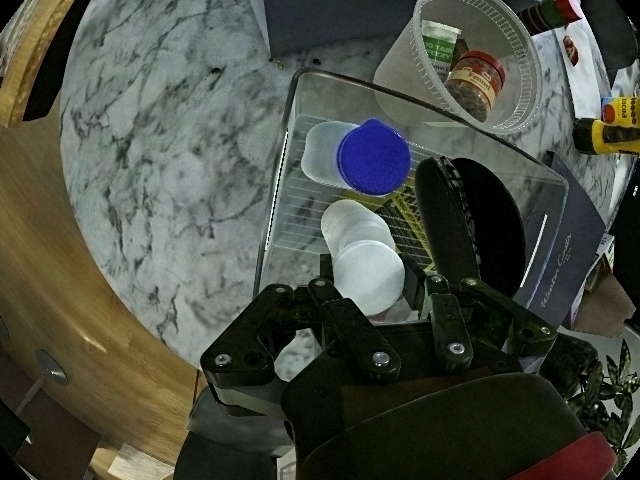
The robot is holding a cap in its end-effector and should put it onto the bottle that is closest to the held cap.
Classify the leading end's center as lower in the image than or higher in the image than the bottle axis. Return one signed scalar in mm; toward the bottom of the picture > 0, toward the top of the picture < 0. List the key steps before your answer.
Leading end at (365, 275), bottle at (369, 252)
Gap along the axis ≈ 28.5 mm
Pushed straight on, it lands at (355, 259)
Its miss has a component of 5.6 px toward the bottom of the picture
Scale that way ≈ 1.27 px/mm
Offset = 5.6 / 1.27 = 4.4 mm
=> 4.4
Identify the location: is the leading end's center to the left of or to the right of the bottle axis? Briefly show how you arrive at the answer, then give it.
Leading end at (365, 275), bottle at (369, 252)
Gap along the axis ≈ 28.5 mm
Pushed straight on, it lands at (355, 259)
Its miss has a component of 14.5 px left
Scale that way ≈ 1.31 px/mm
Offset = 14.5 / 1.31 = 11.1 mm
=> left
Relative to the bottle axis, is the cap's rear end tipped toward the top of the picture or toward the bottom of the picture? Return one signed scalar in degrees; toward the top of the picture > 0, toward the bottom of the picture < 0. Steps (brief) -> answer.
Leading end at (365, 275)
10 mm back along its center line: (368, 281)
If it were straight, that would be at (369, 282)
The difference has a component of 1.5 px toward the top of the picture
At about 1.49 px/mm, that's 1.5 / 1.49 = 1.0 mm
Its rear end leans asin(1.0 / 10) = 6° that way, so its leading end points toward the bottom of the picture
=> 6
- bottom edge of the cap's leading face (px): (363, 308)
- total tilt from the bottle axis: 8 degrees
